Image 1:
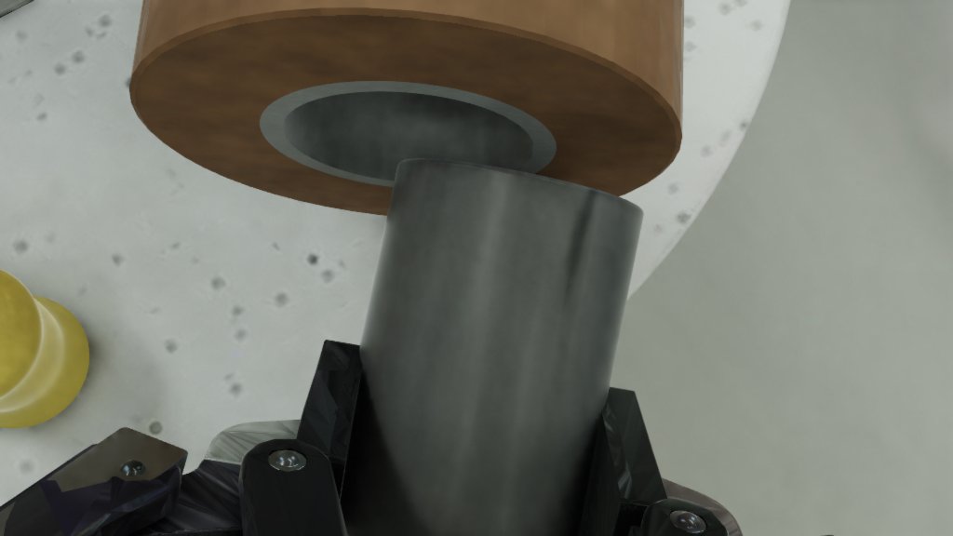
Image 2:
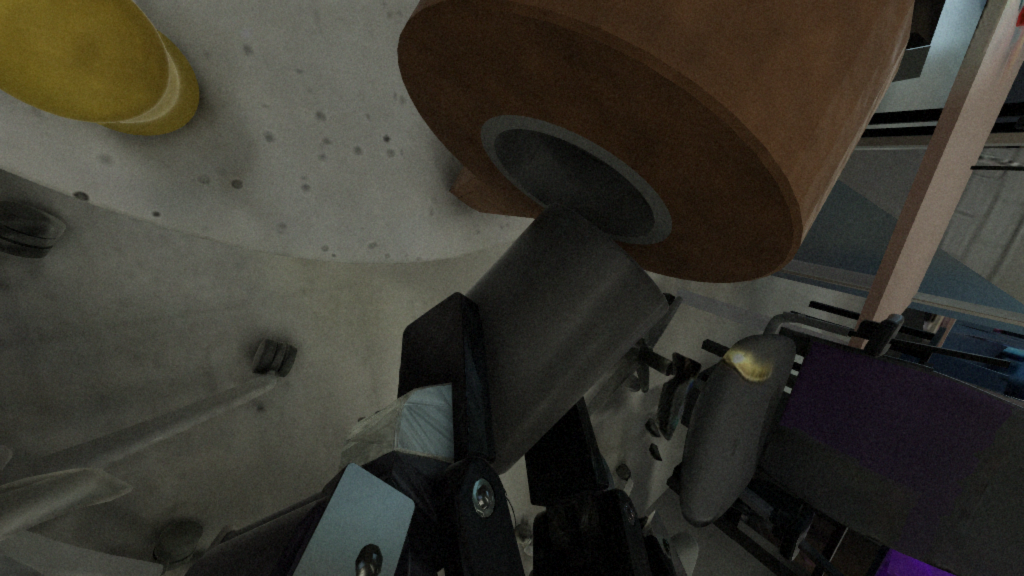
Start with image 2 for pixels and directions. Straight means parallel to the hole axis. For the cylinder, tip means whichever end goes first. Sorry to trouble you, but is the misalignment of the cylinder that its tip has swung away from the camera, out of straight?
No

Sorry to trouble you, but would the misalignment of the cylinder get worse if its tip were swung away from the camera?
No

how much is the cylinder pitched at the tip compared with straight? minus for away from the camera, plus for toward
+4°

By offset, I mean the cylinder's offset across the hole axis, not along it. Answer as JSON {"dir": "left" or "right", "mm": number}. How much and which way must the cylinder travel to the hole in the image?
{"dir": "left", "mm": 17}

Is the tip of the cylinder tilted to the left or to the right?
The tip is tilted to the right.

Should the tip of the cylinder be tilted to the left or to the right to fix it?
The tip should be tilted to the left.

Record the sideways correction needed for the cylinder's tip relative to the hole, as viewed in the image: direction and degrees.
Left, 14°

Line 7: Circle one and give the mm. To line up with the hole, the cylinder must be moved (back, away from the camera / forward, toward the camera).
Forward, toward the camera, 11 mm
